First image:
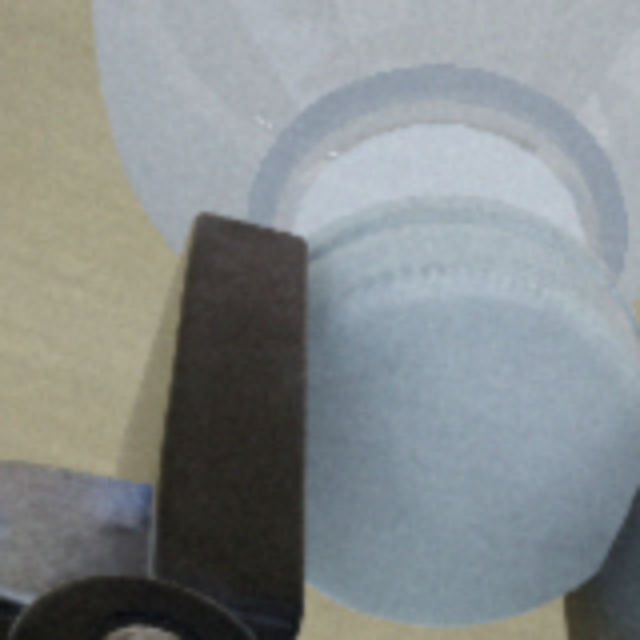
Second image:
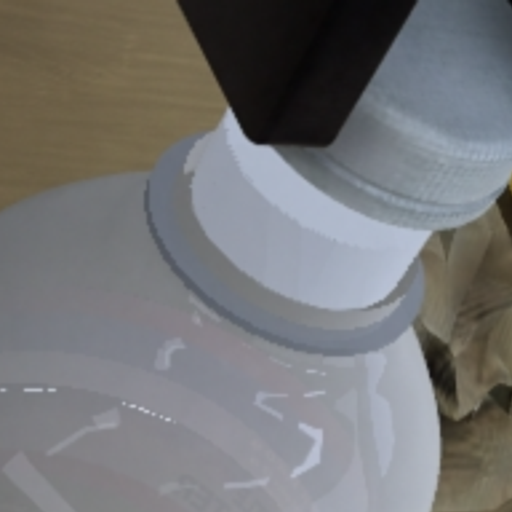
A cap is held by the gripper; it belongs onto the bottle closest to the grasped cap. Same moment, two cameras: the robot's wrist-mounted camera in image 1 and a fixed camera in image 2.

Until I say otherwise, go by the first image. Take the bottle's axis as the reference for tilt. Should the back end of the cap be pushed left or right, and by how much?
Left, 2.2°

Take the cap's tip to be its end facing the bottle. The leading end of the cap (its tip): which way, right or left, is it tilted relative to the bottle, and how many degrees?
Left, 2.2°

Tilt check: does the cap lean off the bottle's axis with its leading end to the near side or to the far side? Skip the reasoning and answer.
Far side

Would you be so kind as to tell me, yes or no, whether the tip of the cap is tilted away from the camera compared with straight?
Yes
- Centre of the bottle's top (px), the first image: (440, 320)
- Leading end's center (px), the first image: (439, 378)
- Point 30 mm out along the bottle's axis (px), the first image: (455, 597)
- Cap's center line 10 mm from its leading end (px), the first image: (449, 455)
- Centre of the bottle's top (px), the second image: (337, 163)
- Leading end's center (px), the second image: (372, 109)
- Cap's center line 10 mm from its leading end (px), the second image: (423, 40)
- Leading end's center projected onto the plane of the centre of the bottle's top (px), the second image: (340, 163)
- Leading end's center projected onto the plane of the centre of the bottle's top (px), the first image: (436, 318)
